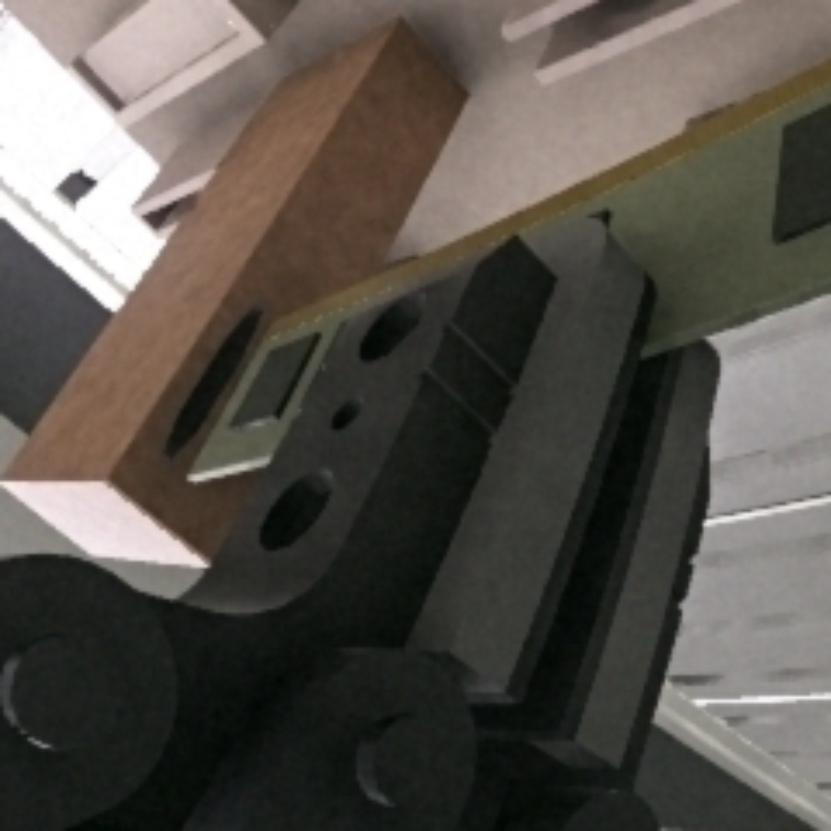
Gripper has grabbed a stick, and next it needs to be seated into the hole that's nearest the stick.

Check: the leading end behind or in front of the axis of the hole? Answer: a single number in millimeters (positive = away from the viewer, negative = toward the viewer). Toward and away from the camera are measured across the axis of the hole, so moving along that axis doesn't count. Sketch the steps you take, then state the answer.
Leading end at (235, 399), hole at (215, 379)
Gap along the axis ≈ 8.3 mm
Pushed straight in, it lands at (199, 404)
Its miss has a component of 19.3 px toward the viewer
Scale that way ≈ 6.29 px/mm
Offset = 19.3 / 6.29 = 3.1 mm
Final answer: -3.1

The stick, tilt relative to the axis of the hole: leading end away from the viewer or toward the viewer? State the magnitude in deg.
0 degrees

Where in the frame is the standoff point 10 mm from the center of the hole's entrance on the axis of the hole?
(258, 371)

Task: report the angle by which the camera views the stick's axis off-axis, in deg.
35 degrees

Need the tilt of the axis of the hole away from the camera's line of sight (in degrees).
34 degrees

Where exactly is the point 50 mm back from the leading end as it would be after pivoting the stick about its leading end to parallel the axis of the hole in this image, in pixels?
(546, 346)
